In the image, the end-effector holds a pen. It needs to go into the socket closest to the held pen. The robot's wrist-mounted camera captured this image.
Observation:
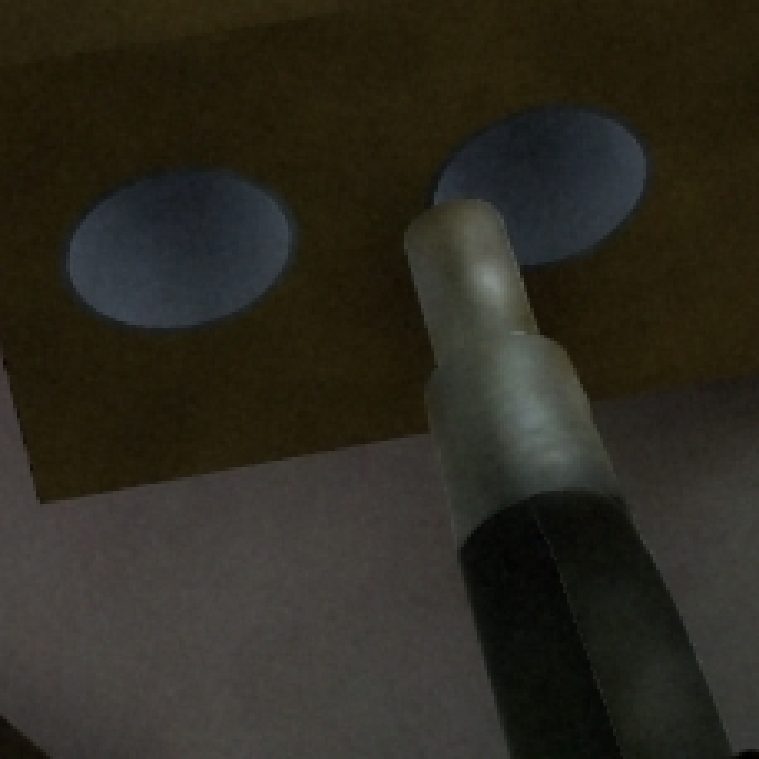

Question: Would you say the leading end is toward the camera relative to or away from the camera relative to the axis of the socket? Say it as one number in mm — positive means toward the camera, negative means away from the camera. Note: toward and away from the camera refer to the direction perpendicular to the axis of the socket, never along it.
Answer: 4

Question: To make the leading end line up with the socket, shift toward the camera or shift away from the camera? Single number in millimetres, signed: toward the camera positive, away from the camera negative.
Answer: -4

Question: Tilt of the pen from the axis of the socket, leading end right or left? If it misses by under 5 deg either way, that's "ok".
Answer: ok

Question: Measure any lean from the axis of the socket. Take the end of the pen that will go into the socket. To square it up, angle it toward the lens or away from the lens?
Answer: Away from the lens

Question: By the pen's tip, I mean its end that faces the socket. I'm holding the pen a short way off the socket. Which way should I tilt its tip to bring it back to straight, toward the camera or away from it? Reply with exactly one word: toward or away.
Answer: away
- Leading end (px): (452, 228)
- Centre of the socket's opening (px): (540, 190)
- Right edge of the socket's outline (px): (644, 157)
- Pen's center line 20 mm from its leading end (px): (540, 503)
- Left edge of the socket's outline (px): (436, 224)
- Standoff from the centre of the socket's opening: 4 mm
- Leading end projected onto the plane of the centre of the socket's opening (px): (436, 177)
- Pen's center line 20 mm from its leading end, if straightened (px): (531, 491)
